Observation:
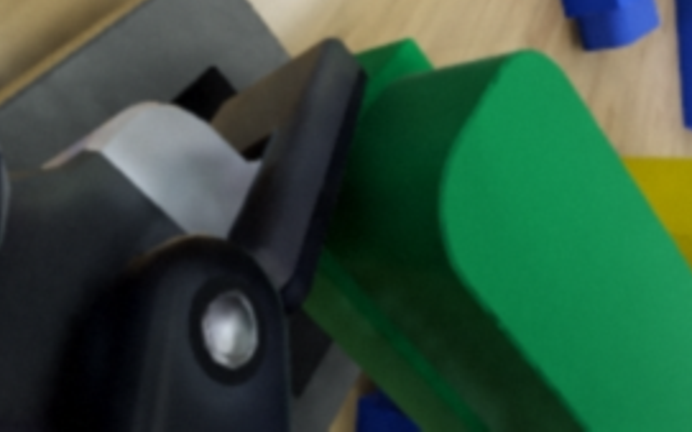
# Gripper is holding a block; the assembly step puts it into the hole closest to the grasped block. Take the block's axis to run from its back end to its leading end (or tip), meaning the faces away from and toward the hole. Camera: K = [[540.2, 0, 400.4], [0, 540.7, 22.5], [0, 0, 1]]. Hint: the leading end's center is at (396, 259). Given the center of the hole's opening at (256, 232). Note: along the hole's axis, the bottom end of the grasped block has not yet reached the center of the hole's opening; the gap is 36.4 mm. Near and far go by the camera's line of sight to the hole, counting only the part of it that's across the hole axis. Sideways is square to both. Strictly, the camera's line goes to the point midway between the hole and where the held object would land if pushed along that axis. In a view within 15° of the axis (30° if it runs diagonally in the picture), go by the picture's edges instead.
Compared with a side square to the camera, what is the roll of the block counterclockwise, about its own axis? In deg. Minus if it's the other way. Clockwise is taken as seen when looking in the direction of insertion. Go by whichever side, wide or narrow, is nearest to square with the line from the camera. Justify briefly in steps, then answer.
Across its leading end, its midline runs from (342, 350) to (439, 186)
Square to the camera, that would run from (381, 367) to (409, 164)
So it's rolled about 31° clockwise
=> -31

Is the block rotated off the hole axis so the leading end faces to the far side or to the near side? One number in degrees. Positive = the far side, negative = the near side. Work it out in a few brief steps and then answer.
If it were straight, the block would be seen about 45° from end-on
It's seen about 40° from end-on
Its back end leans 45 - 40 = 5° to the near side, so its leading end points to the far side
=> 5

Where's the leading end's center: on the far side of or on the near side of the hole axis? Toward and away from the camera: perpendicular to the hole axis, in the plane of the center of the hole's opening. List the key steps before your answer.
Leading end at (396, 259), hole at (256, 232)
Gap along the axis ≈ 36.4 mm
Pushed straight in, it lands at (278, 234)
Its miss has a component of 22.1 px to the far side
Scale that way ≈ 4.06 px/mm
Offset = 22.1 / 4.06 = 5.4 mm
=> far side
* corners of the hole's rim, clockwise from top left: (74, 188), (213, 63), (379, 263), (298, 400)
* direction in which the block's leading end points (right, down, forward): [-0.65, 0.22, 0.73]
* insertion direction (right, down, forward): [-0.70, 0.16, 0.70]
